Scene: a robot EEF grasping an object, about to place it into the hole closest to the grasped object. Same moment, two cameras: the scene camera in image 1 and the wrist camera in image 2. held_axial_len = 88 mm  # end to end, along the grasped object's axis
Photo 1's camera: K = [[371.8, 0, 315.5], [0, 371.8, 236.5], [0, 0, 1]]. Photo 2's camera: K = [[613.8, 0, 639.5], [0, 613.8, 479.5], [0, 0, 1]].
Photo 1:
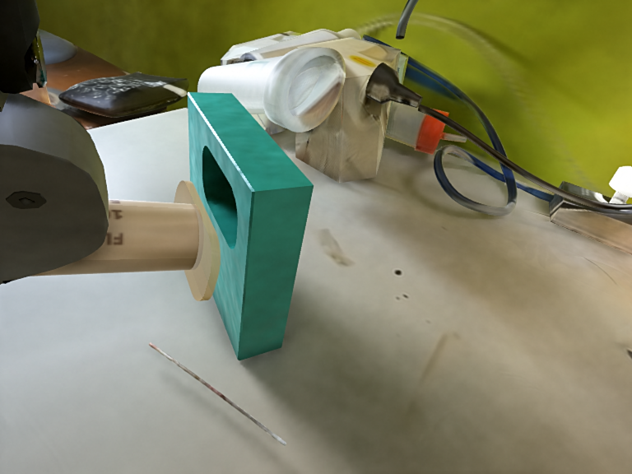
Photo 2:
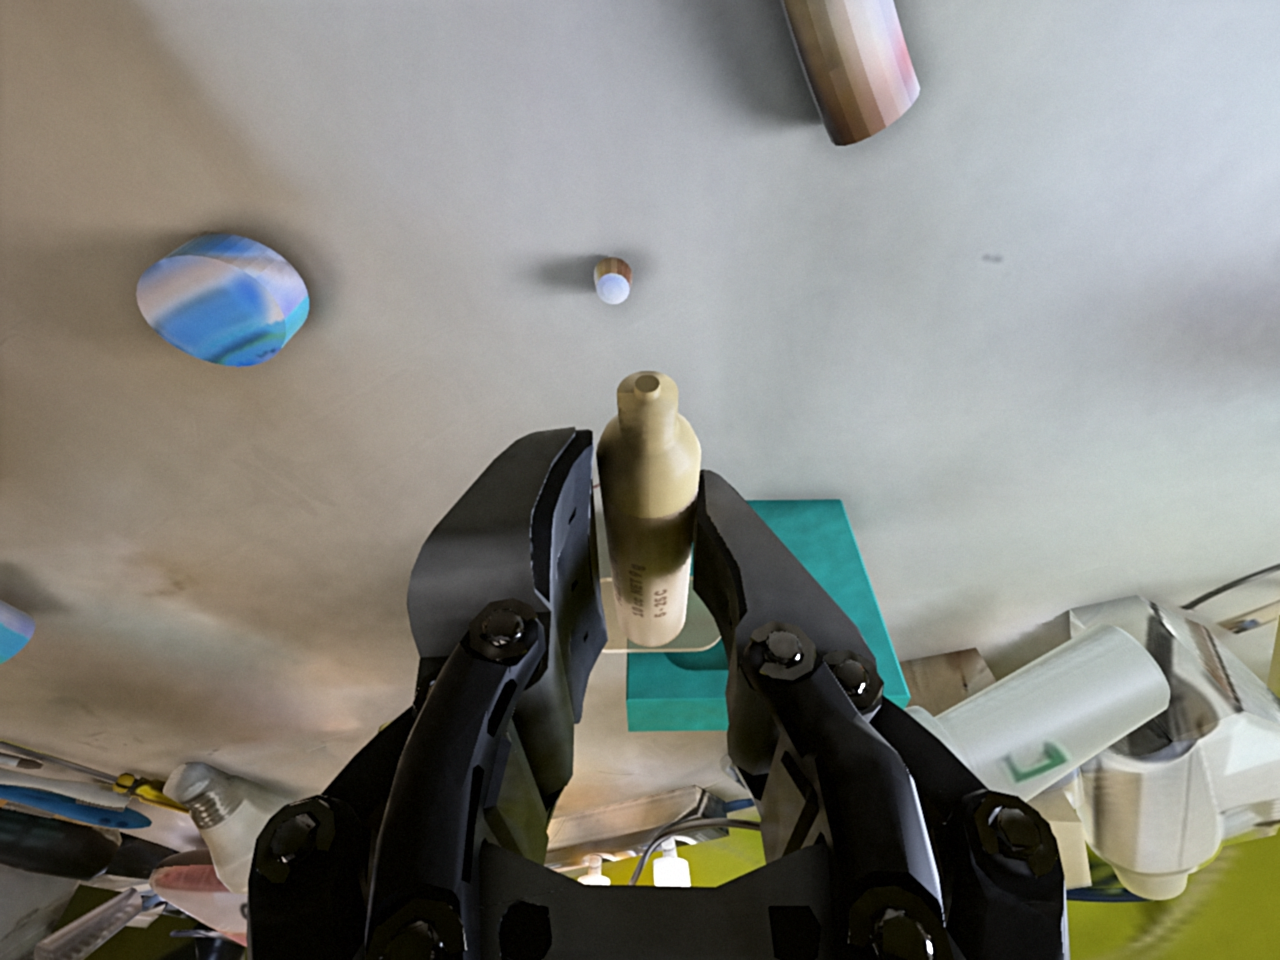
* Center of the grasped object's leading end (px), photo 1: (196, 237)
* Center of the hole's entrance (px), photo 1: (217, 195)
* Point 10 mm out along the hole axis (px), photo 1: (187, 198)
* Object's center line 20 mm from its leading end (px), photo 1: (116, 236)
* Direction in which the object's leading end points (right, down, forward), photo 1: [0.82, 0.01, 0.58]
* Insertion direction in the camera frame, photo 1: [0.87, -0.15, 0.46]
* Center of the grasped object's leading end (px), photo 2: (650, 615)
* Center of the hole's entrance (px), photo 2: (734, 632)
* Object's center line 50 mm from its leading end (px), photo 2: (649, 516)
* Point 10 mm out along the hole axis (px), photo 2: (737, 612)
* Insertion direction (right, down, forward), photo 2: [0.02, 0.74, 0.68]
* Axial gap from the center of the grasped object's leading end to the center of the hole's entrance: 12.7 mm
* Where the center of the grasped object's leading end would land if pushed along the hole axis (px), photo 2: (651, 641)
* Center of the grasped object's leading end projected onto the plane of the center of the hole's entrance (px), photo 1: (240, 230)
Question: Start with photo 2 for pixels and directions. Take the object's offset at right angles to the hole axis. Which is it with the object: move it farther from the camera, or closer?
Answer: Move it farther from the camera, 5.3 mm.
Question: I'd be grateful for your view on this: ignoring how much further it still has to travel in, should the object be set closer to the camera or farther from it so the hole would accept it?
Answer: farther
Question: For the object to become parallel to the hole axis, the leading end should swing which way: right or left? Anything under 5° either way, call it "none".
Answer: none
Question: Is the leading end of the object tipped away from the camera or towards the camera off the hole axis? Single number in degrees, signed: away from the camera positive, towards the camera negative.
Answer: 12
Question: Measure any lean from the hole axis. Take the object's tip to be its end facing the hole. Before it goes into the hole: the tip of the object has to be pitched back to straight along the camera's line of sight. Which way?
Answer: Toward the lens
